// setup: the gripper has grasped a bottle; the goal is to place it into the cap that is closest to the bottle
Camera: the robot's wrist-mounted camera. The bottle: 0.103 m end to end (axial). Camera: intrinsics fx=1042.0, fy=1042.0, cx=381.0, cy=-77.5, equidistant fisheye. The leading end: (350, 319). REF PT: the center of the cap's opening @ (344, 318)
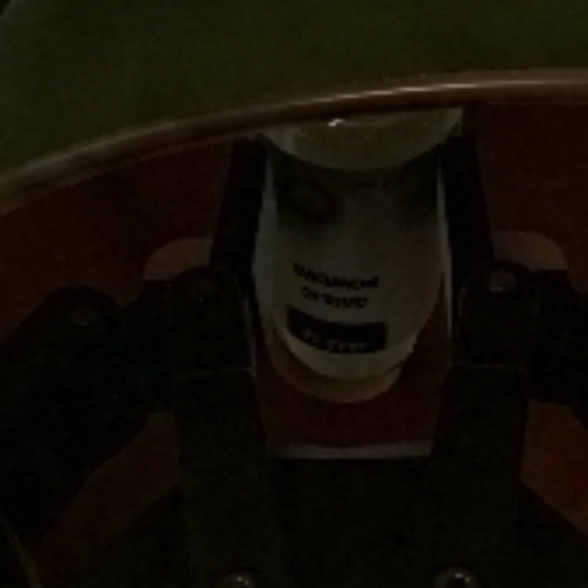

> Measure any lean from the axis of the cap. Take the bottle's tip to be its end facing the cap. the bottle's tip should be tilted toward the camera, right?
yes

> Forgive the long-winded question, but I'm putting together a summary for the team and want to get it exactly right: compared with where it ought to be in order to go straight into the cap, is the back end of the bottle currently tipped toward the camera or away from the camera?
Toward

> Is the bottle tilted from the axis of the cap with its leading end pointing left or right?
Right

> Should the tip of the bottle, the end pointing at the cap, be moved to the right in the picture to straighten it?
No

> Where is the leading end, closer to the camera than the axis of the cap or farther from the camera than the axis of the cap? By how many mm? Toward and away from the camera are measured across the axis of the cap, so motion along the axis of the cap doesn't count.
Closer, 5 mm

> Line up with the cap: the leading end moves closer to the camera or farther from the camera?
Farther
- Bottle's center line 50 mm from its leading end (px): (352, 210)
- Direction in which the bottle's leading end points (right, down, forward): [-0.03, 0.78, 0.62]
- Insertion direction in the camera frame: [-0.21, 0.85, 0.48]
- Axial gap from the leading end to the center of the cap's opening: 7 mm
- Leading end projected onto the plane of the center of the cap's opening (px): (346, 334)
